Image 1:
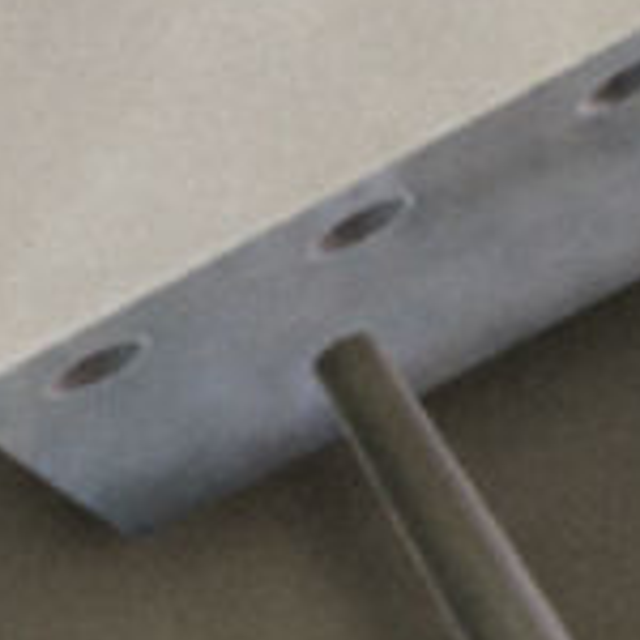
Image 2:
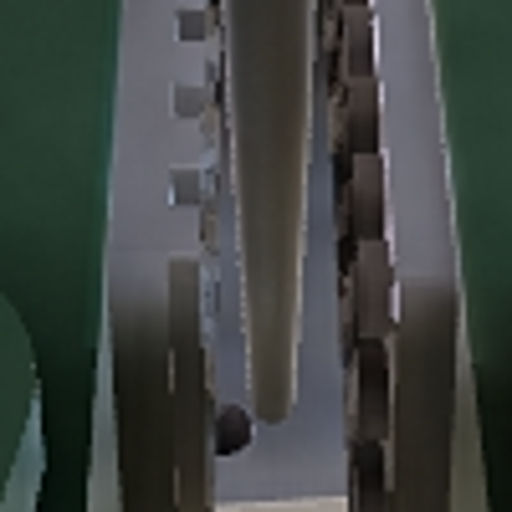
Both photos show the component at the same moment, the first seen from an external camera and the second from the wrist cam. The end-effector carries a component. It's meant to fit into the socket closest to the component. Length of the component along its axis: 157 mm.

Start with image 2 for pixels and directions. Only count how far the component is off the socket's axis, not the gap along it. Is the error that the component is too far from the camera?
No

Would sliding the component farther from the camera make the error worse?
No
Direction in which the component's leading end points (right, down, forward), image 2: [0.07, 0.74, 0.67]
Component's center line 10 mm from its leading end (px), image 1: x=426, y=493

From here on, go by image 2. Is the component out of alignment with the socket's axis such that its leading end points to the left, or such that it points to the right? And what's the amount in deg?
Right, 1.1°
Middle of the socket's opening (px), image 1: x=360, y=226
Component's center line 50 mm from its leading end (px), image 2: x=268, y=49
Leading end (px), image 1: x=335, y=340

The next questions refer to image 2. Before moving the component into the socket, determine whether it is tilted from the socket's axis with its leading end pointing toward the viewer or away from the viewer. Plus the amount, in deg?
Away, 10.5°

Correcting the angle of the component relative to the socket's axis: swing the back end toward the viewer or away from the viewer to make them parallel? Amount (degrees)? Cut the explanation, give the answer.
Away, 10.5°
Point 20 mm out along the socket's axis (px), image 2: x=221, y=270
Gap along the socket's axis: 5.6 mm
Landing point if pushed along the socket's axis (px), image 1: x=287, y=250
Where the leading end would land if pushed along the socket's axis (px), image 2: x=271, y=450
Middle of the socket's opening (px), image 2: x=221, y=428
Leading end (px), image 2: x=272, y=408
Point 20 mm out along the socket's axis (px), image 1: x=532, y=547
